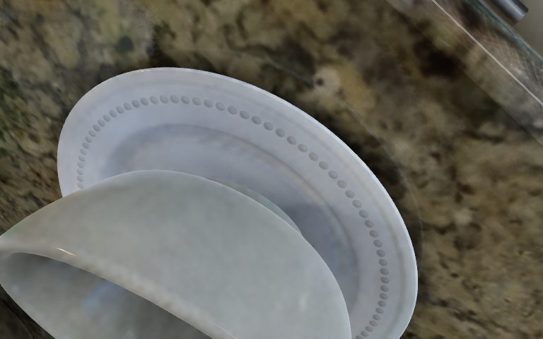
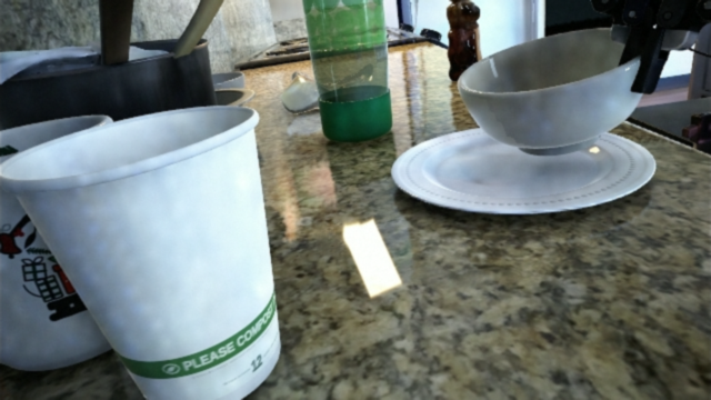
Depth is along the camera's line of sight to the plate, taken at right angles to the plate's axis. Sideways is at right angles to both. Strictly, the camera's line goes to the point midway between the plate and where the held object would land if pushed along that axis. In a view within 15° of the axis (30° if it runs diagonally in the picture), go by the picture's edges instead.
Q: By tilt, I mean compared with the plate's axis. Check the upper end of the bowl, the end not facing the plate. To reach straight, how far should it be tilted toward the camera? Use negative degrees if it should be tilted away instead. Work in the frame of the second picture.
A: -7°

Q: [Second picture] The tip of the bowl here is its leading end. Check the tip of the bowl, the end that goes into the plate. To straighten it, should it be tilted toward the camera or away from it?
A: Toward the camera

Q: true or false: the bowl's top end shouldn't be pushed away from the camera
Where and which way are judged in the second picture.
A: false

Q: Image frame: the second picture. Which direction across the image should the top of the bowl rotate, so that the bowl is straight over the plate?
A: Right

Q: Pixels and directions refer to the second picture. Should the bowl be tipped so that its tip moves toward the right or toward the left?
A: Its tip should move toward the left.

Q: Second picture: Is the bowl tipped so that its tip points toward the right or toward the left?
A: Its tip points toward the right.

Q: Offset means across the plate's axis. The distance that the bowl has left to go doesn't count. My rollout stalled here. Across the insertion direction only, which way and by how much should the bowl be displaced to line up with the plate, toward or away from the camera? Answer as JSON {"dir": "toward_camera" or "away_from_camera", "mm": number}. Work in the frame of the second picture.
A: {"dir": "toward_camera", "mm": 16.5}

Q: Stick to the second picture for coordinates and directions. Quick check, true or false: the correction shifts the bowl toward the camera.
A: True

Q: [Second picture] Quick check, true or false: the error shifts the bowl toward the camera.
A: False

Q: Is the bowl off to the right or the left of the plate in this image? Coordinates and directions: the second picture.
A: The right

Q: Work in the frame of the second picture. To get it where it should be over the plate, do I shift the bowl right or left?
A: left

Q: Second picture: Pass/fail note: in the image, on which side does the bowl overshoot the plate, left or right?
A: Right
